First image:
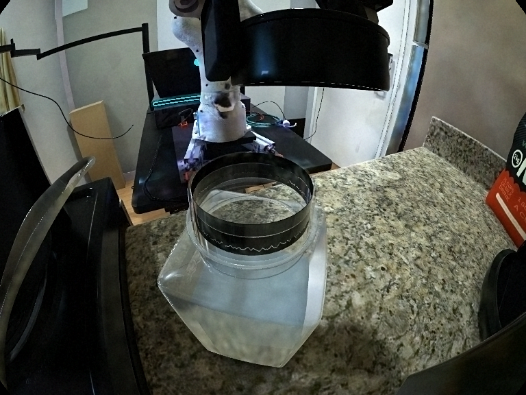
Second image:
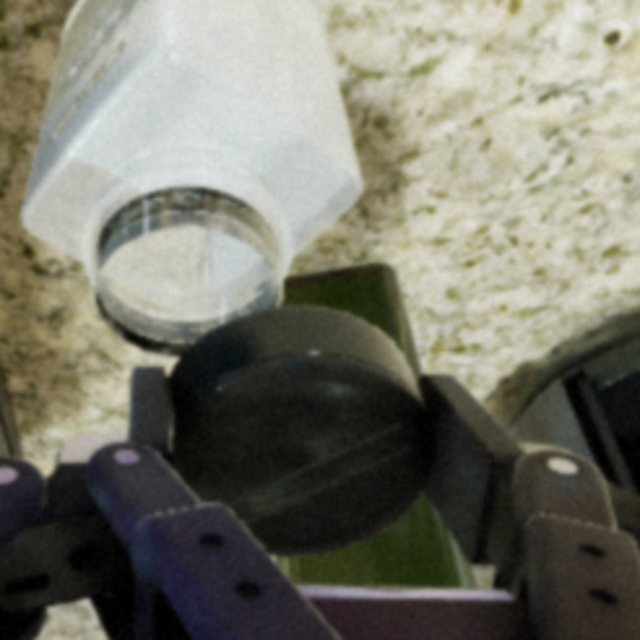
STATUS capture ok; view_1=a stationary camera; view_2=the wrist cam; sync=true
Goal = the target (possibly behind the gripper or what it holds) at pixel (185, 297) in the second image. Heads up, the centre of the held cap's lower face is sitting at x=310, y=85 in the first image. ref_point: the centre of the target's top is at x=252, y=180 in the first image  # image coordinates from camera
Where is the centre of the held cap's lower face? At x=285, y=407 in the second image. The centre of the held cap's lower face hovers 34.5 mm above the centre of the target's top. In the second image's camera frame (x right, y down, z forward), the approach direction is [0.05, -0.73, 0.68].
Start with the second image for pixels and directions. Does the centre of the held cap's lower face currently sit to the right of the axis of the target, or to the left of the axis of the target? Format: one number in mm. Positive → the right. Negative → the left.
21.9
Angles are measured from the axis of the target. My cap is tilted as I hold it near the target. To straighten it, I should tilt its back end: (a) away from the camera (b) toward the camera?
a
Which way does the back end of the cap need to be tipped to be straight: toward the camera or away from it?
The back end needs to be tipped away from the camera.
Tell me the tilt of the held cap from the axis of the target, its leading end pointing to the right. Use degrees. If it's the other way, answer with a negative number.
-3
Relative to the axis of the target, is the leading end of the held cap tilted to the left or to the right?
left
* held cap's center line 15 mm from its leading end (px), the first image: x=309, y=44
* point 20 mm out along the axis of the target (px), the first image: x=252, y=129
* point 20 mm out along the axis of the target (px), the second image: x=185, y=357
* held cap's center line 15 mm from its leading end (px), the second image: x=294, y=456
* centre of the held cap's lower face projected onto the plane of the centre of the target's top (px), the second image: x=273, y=297
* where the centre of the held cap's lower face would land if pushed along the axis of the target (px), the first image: x=299, y=168
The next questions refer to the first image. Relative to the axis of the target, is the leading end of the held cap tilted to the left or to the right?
right
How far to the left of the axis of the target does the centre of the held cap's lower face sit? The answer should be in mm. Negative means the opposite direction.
-18.4
